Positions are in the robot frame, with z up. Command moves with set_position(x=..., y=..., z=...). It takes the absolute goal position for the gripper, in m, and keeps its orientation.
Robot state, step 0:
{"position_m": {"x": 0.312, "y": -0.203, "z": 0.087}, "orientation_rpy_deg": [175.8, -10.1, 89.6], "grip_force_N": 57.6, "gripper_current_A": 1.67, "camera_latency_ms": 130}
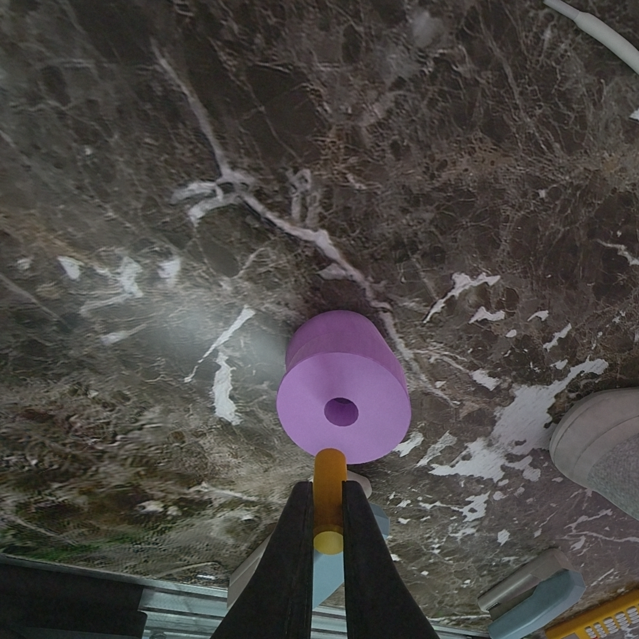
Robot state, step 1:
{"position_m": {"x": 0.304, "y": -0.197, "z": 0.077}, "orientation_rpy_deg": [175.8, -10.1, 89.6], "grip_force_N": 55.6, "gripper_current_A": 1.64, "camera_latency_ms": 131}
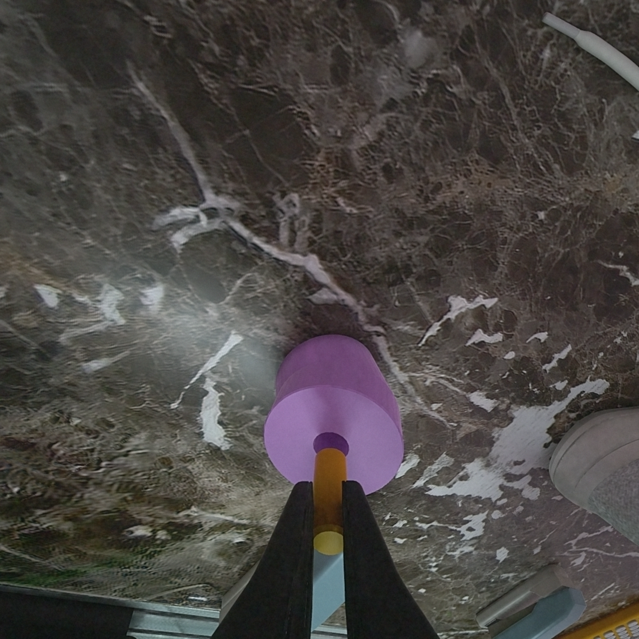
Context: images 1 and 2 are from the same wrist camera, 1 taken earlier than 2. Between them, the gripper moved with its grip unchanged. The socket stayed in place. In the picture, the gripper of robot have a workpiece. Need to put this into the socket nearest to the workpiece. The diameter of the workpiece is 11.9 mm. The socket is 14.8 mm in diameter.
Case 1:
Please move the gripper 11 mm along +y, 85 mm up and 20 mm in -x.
set_position(x=0.284, y=-0.186, z=0.162)
